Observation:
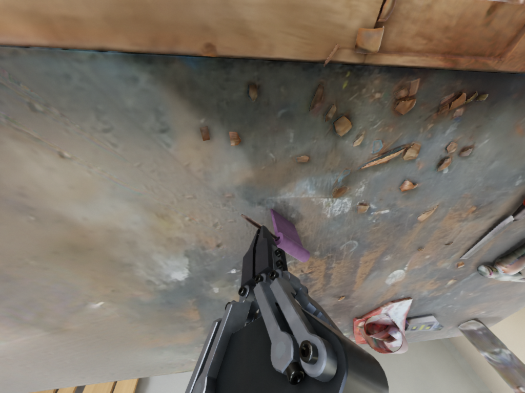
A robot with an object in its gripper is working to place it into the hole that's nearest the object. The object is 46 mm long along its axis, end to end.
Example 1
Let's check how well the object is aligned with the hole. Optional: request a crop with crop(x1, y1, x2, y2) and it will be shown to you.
crop(220, 180, 320, 280)
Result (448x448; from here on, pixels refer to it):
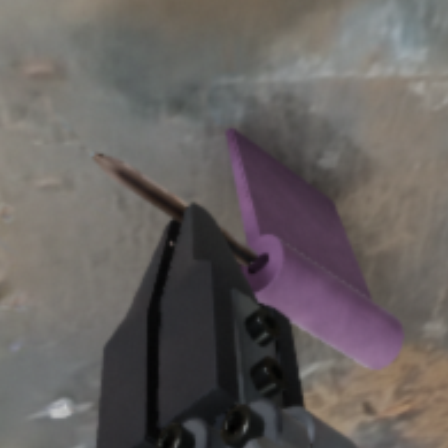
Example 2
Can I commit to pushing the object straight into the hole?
No. Swing the object's back end 4° to the near side, pivoting on its leading end. Move the object 2.4 mm to the near side. Then push it straight in.
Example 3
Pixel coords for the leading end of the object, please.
(252, 260)
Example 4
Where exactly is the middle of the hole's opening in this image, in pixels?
(258, 263)
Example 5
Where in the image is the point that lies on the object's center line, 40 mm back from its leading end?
(115, 169)
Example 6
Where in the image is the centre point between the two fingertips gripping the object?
(197, 211)
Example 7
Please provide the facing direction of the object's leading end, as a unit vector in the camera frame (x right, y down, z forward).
[0.74, 0.56, 0.38]
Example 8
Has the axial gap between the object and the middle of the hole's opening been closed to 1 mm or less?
Yes
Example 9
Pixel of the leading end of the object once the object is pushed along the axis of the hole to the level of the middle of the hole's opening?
(252, 260)
